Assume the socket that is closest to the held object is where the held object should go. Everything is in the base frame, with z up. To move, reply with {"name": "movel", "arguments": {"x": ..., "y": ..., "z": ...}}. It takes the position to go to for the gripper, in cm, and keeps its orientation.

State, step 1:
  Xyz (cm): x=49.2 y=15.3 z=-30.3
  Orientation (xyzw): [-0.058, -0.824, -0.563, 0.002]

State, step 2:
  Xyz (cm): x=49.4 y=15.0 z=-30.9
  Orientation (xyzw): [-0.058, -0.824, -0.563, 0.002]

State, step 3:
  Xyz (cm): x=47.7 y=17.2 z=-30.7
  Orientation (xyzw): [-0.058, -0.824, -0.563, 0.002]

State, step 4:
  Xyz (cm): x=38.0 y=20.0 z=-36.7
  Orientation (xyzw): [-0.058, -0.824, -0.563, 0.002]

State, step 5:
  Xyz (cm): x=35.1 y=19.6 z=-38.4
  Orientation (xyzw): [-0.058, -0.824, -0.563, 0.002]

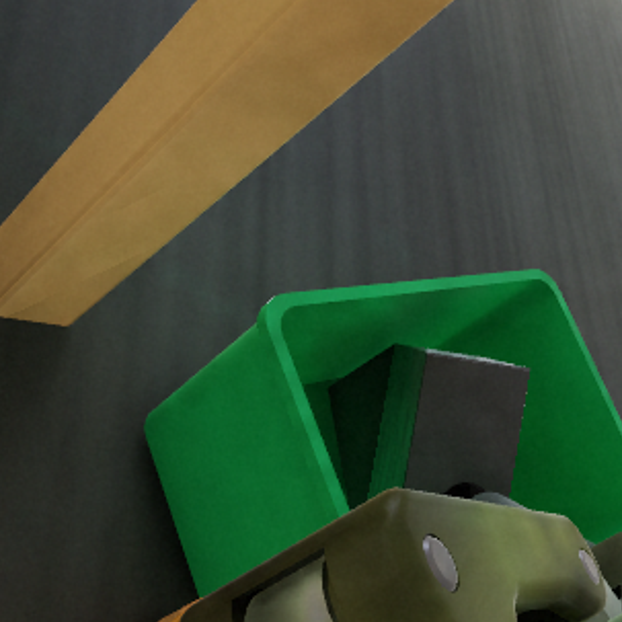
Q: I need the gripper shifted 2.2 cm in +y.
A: {"name": "movel", "arguments": {"x": 35.1, "y": 21.8, "z": -38.4}}
